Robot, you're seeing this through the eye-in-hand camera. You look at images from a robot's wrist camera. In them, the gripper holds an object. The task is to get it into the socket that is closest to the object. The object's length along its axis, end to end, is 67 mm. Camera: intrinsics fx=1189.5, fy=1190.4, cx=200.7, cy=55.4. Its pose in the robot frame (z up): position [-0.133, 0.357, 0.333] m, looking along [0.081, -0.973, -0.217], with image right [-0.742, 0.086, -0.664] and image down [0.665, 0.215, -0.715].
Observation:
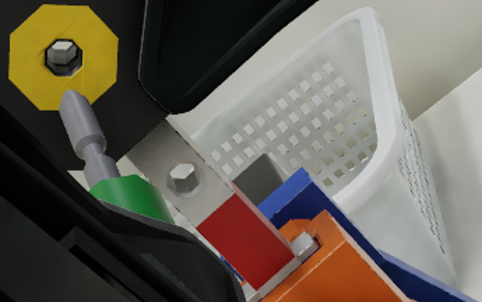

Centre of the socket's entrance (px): (63, 58)
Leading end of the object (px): (69, 95)
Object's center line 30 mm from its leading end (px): (111, 196)

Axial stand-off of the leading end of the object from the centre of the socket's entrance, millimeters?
Unclear from nearly end-on: about 1 to 26 mm. A side view would settle it.
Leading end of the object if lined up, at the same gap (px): (66, 74)
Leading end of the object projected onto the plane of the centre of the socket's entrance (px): (66, 77)

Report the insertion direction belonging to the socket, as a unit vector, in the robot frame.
[0.06, -1.00, 0.02]

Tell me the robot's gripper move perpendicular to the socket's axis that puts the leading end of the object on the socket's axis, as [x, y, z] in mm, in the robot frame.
[-2.3, -0.1, 3.4]

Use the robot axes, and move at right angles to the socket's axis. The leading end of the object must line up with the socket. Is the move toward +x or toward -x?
-x

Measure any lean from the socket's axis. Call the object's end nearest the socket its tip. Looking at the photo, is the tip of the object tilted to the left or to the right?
To the left.

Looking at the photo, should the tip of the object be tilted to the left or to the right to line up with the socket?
To the right.

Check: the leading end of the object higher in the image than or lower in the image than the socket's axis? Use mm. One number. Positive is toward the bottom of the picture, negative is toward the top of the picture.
4.1

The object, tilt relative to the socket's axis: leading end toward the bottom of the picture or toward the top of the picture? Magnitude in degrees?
Up, 24°
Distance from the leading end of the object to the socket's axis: 4.1 mm
